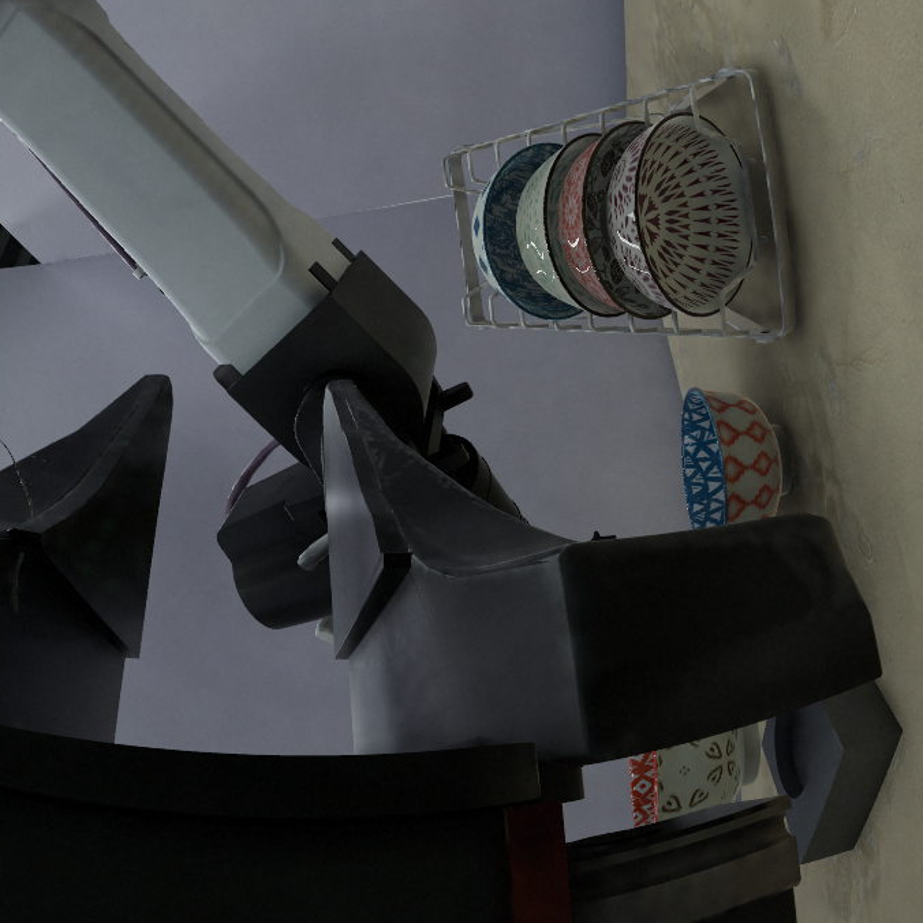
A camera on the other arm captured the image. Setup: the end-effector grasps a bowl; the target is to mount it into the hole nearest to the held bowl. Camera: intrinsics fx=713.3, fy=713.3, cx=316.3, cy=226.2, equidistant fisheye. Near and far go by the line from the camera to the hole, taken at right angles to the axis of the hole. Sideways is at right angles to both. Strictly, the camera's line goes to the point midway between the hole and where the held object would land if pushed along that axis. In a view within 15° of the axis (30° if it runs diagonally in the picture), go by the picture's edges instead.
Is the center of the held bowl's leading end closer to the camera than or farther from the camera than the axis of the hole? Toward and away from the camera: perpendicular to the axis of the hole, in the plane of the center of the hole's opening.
Closer

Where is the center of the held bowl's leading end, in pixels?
(749, 741)

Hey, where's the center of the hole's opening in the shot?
(790, 749)

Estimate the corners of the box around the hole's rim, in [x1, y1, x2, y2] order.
[774, 699, 807, 798]

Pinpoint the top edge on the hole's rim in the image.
(784, 699)

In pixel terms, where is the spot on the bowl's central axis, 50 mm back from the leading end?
(656, 758)

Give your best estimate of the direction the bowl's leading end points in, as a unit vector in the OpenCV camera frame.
[0.95, -0.16, -0.26]

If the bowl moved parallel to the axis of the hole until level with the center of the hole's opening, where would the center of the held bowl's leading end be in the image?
(803, 727)

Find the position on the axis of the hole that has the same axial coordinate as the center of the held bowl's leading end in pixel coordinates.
(738, 761)
